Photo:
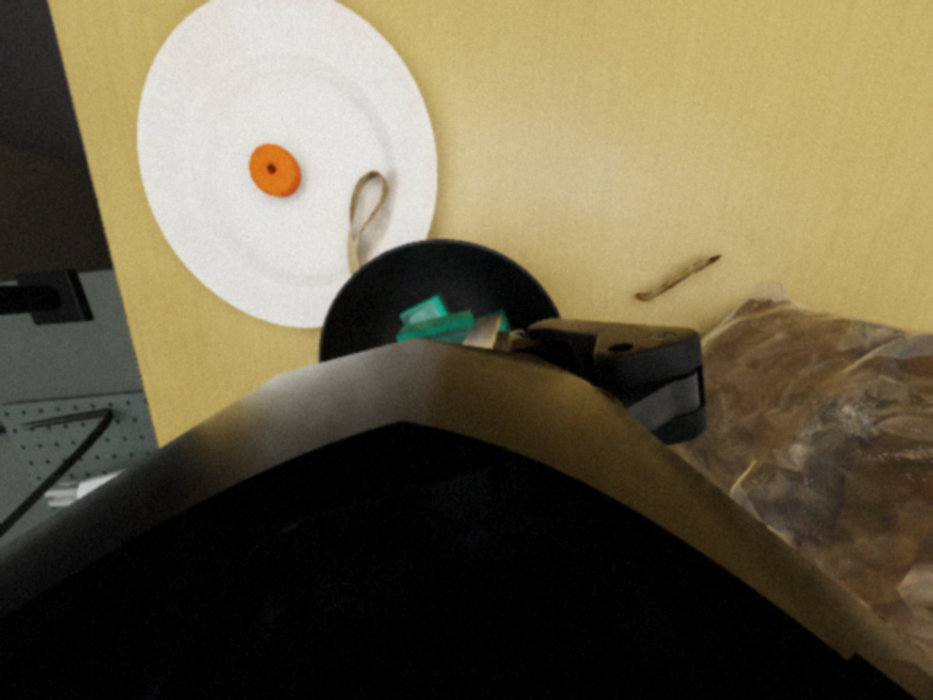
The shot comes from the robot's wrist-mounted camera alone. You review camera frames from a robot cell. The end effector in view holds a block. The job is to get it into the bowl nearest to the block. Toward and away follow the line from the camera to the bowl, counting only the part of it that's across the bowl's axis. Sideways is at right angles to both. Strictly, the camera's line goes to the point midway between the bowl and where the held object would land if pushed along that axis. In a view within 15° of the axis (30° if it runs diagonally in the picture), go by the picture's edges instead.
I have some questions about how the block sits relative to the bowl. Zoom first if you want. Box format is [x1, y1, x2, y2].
[200, 90, 730, 620]
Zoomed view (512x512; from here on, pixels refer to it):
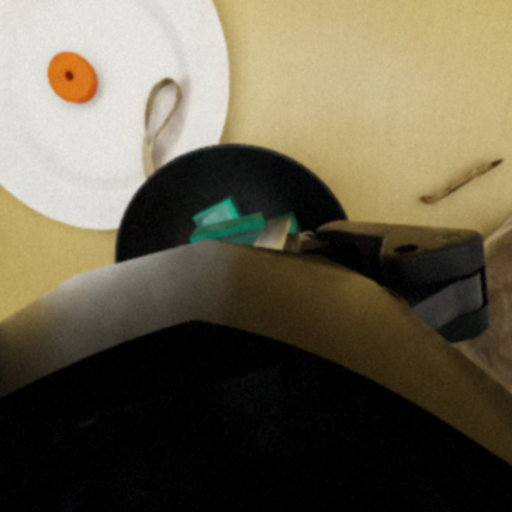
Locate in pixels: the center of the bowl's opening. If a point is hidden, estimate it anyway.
(234, 272)
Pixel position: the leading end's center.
(235, 247)
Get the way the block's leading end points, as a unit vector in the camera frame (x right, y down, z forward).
[-0.06, -0.26, 0.96]
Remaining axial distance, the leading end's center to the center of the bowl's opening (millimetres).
Unclear from this far: about 5 to 27 mm. A closer look would help.
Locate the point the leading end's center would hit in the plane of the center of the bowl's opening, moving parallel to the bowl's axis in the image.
(238, 241)
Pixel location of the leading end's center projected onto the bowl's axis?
(230, 281)
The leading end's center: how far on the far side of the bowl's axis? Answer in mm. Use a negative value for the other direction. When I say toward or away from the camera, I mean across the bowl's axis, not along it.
-21.7
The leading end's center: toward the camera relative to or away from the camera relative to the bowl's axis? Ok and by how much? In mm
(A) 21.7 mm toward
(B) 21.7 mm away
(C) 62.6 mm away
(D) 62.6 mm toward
A
